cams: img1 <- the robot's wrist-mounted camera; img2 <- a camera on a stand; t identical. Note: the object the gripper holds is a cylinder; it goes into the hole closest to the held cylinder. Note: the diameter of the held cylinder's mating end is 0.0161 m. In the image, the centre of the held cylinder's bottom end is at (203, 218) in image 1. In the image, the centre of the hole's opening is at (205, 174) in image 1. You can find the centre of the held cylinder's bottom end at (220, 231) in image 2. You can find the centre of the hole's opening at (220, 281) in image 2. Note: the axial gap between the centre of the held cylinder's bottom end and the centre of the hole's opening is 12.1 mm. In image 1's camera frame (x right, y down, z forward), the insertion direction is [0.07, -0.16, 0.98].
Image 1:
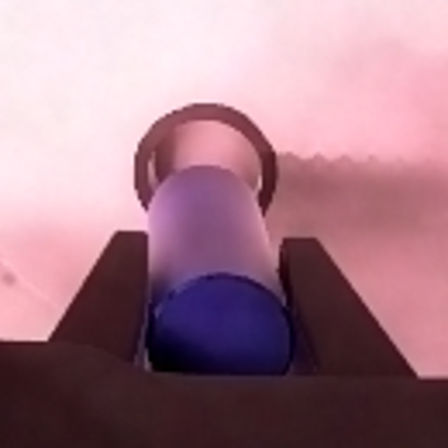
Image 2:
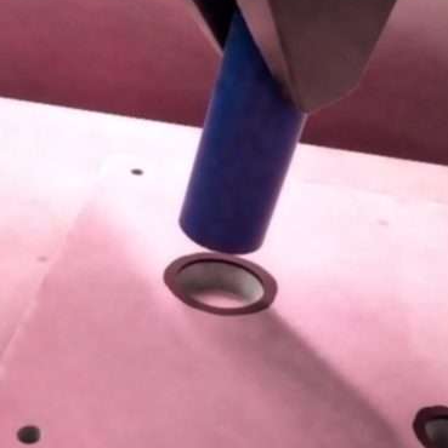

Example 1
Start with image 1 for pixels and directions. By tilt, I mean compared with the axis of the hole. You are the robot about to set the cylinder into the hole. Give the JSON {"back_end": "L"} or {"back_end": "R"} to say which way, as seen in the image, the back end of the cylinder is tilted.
{"back_end": "R"}
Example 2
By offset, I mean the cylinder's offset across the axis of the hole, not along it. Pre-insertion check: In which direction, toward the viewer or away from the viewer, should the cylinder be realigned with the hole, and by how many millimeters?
Toward the viewer, 3 mm
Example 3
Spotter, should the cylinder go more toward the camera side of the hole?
Yes
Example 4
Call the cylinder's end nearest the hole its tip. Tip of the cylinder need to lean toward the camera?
Yes
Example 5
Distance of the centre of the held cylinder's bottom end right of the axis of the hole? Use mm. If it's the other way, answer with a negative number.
1
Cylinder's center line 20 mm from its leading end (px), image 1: (209, 260)
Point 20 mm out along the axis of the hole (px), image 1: (196, 219)
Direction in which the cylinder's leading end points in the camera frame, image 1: [-0.02, -0.09, 1.00]
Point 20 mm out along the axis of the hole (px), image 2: (236, 189)
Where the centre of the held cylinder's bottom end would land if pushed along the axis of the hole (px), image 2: (211, 286)
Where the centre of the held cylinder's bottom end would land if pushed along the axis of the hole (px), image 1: (208, 191)
